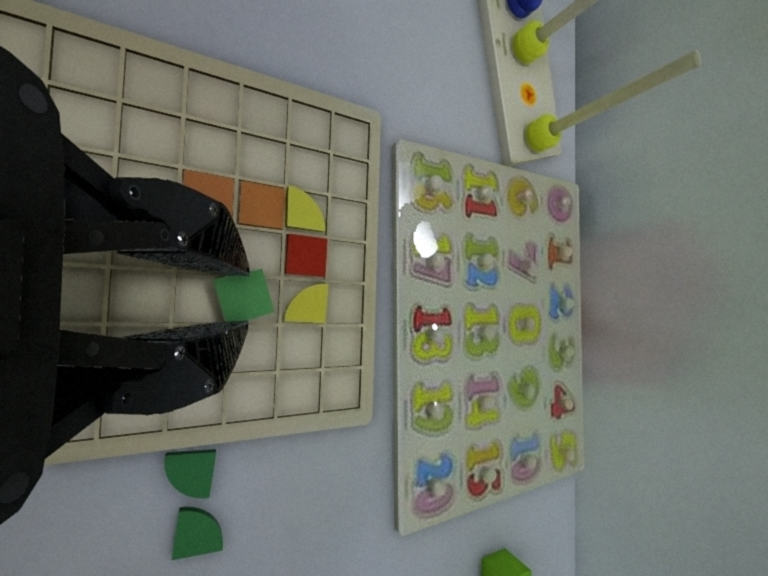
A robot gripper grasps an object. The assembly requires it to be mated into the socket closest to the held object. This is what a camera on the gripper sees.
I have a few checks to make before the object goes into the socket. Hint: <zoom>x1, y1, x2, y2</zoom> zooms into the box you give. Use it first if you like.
<zoom>170, 230, 300, 360</zoom>
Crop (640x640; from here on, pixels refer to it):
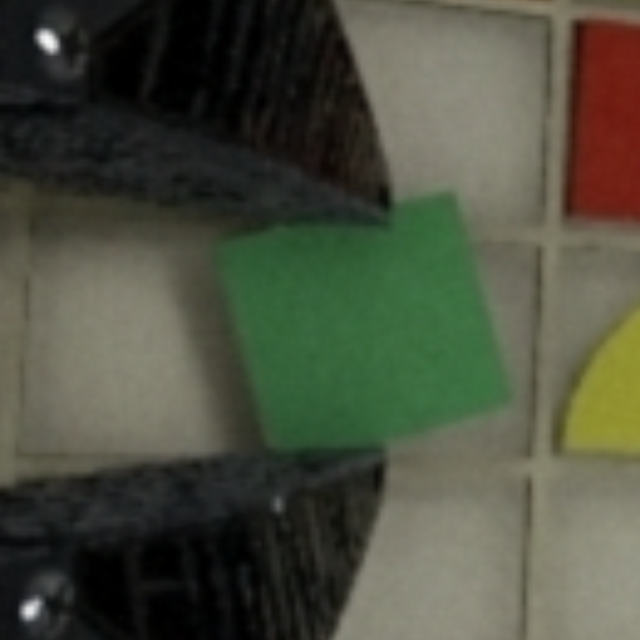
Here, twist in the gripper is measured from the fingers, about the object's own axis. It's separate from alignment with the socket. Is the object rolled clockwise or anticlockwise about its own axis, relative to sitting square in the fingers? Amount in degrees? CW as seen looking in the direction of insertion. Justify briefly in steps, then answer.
Across its leading end, its midline runs from (330, 218) to (393, 436)
Square in the fingers, that would run from (364, 215) to (359, 442)
So it's rolled about 16° anticlockwise
Final answer: anticlockwise, 16 deg
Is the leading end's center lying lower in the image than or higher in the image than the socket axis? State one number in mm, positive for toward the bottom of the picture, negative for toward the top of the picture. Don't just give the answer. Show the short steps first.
Leading end at (362, 328), socket at (425, 347)
Gap along the axis ≈ 15.4 mm
Pushed straight in, it lands at (351, 328)
Its miss has a component of 19.6 px toward the top of the picture
Scale that way ≈ 7.94 px/mm
Offset = 19.6 / 7.94 = 2.5 mm
Final answer: -2.5
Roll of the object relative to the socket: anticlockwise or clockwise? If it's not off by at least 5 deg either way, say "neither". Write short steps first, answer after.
Across its leading end, its midline runs from (330, 218) to (393, 436)
Matched to the socket, that would run from (367, 215) to (356, 442)
So it's rolled about 18° anticlockwise
Final answer: anticlockwise
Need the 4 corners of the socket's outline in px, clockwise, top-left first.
(311, 229), (544, 244), (533, 460), (298, 458)
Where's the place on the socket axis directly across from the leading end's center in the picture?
(441, 349)
